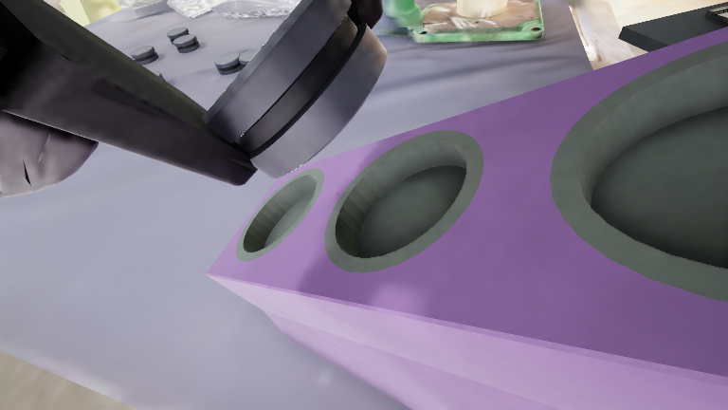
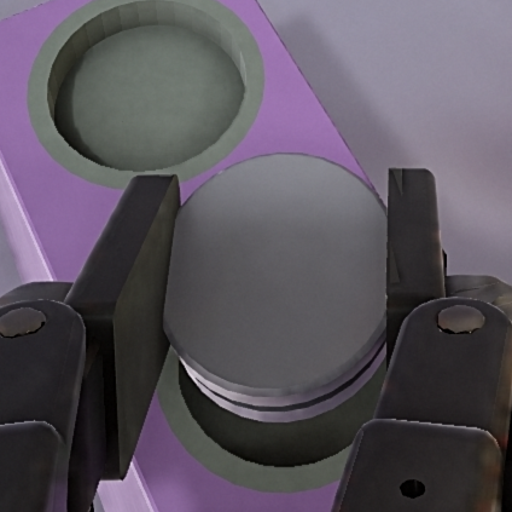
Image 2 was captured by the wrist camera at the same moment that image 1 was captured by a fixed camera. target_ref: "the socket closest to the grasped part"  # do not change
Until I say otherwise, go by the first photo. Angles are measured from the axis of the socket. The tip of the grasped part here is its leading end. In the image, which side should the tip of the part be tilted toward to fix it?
Left

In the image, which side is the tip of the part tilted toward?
Right

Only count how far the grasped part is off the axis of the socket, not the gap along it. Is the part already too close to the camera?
Yes
